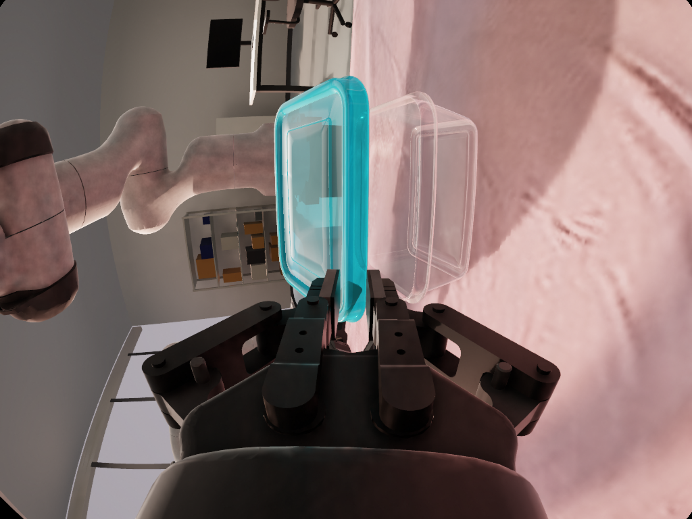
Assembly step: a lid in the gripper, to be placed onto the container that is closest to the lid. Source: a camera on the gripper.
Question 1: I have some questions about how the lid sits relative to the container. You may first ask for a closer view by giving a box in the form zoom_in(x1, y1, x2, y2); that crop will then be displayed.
zoom_in(120, 0, 540, 420)
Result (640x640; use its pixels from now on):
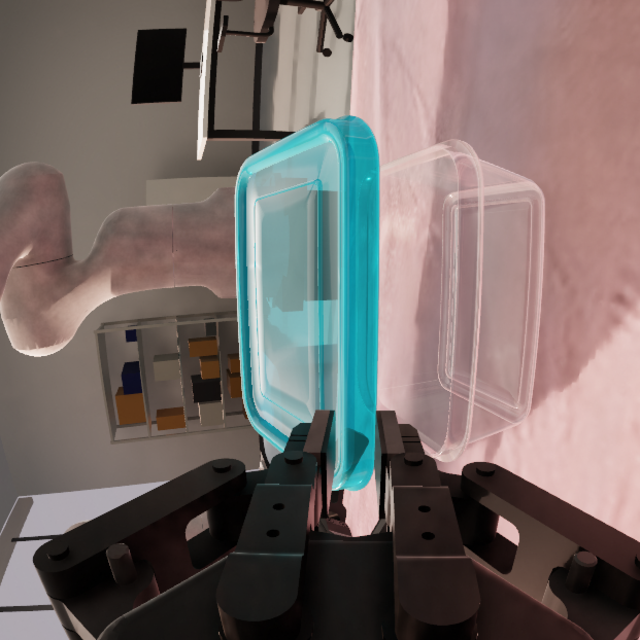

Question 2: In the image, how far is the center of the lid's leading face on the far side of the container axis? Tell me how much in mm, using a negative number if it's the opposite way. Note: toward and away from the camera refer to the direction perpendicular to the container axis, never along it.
-1.0

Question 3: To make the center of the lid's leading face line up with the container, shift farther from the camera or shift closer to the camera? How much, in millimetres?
farther, 1.0 mm

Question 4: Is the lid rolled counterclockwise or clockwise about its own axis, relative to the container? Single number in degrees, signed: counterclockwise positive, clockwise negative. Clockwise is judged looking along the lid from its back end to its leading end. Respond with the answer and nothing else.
0

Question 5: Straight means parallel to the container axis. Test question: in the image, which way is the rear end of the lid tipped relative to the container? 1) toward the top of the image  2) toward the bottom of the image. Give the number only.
2

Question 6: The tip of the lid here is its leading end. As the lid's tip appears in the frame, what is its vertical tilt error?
Tip tilted up

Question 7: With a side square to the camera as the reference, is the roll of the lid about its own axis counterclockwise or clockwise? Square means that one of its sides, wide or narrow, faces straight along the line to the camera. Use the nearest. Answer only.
clockwise

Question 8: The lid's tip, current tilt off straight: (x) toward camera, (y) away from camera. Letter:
y

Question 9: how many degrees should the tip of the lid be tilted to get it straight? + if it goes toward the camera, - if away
+13°
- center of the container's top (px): (397, 298)
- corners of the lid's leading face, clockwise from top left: (250, 161), (379, 102), (373, 508), (259, 421)
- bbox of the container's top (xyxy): [356, 133, 460, 473]
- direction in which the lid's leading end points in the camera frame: [0.84, -0.17, 0.52]
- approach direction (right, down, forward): [0.94, -0.10, 0.34]
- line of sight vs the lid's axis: 63°
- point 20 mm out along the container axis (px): (357, 298)
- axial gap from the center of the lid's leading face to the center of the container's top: 47.1 mm
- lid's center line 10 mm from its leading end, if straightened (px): (277, 304)
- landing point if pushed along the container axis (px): (398, 299)
